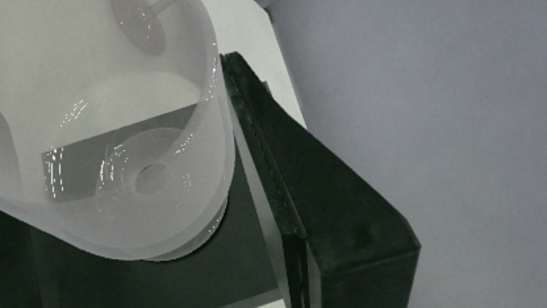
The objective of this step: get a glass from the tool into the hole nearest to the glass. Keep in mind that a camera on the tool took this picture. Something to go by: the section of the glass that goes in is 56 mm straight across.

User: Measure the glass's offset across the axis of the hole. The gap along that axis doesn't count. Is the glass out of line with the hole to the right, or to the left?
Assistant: right
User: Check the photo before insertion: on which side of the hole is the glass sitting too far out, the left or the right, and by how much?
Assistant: The right, 2.0 mm
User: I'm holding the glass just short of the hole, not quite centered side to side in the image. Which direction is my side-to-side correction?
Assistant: Leftward.
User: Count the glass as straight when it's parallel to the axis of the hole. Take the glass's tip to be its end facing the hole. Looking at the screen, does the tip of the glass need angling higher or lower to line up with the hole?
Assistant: Lower
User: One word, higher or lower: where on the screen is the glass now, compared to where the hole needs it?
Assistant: lower
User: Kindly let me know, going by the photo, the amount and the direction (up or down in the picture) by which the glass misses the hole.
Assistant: Down, 3.0 mm
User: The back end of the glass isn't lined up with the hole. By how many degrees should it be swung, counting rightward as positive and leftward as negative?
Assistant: -1.6°
